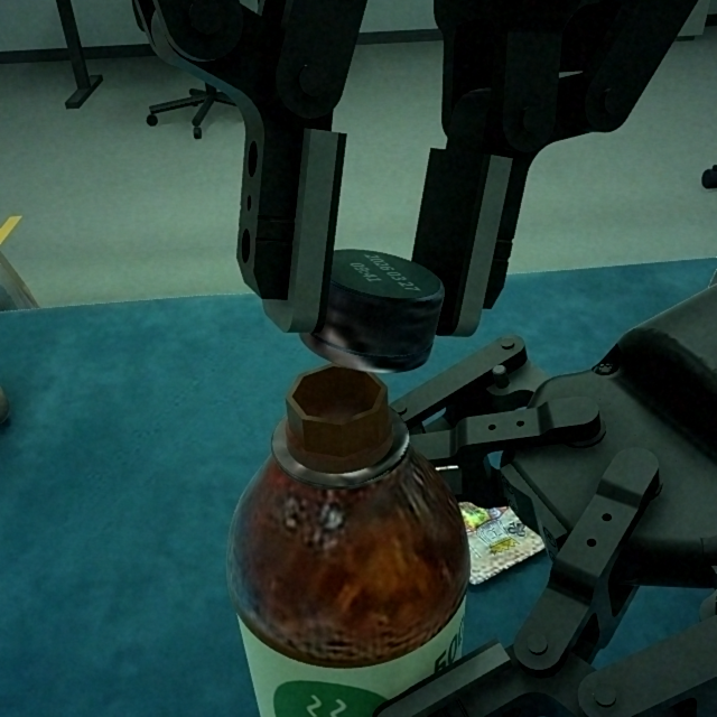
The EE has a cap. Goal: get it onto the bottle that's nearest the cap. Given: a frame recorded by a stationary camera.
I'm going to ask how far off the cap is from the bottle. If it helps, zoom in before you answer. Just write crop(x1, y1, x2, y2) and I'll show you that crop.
crop(180, 230, 460, 510)
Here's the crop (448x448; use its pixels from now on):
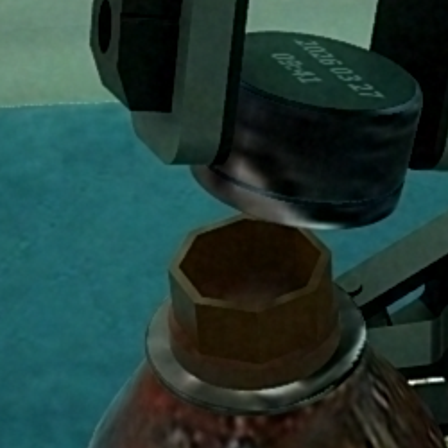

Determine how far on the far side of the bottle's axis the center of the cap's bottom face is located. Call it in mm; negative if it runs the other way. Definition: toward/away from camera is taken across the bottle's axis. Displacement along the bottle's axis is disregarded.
-2.0

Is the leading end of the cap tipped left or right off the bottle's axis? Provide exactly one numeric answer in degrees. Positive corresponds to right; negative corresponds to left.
-12

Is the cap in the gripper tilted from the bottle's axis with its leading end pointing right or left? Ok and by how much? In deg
left, 12°
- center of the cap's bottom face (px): (294,177)
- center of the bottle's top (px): (249,259)
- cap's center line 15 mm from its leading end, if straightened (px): (291,77)
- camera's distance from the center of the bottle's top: 16.0 cm
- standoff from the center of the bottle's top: 14.9 mm
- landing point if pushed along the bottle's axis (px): (297,265)
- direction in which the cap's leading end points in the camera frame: [-0.18, 0.88, 0.45]

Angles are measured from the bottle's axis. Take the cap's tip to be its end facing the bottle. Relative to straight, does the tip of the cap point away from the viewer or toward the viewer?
toward

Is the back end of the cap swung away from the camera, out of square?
Yes
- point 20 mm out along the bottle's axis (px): (241,138)
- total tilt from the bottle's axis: 14°
